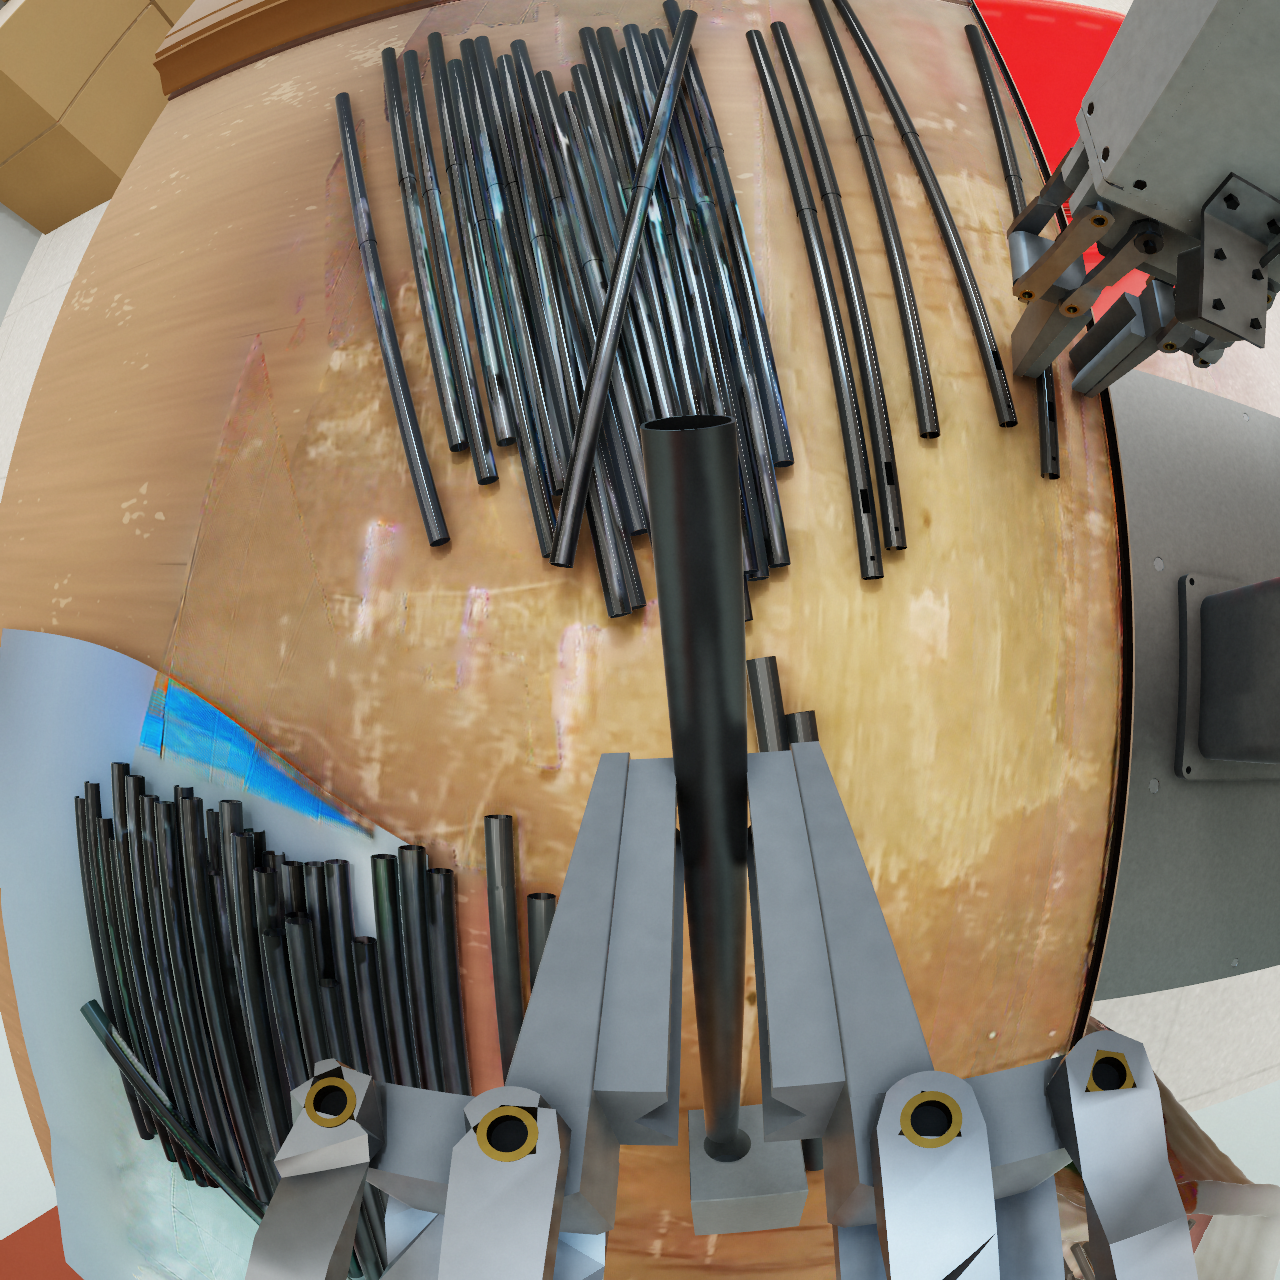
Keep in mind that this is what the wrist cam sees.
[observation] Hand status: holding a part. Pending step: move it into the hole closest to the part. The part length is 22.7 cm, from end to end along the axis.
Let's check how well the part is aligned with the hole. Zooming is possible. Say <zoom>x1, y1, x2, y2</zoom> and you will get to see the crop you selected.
<zoom>670, 1060, 790, 1180</zoom>
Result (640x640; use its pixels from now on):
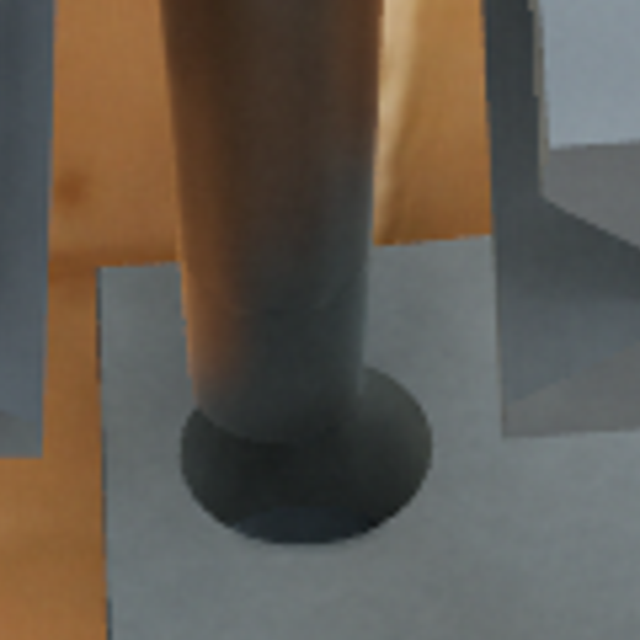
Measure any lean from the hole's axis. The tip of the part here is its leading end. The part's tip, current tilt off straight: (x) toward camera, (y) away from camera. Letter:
y
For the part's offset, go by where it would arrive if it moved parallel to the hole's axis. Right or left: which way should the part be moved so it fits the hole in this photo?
right
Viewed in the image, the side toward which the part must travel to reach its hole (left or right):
Right
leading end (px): (277, 375)
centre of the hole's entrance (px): (306, 449)
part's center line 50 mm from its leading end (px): (273, 111)
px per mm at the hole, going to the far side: 12.0
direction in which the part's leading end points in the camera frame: [0.10, 0.87, 0.48]
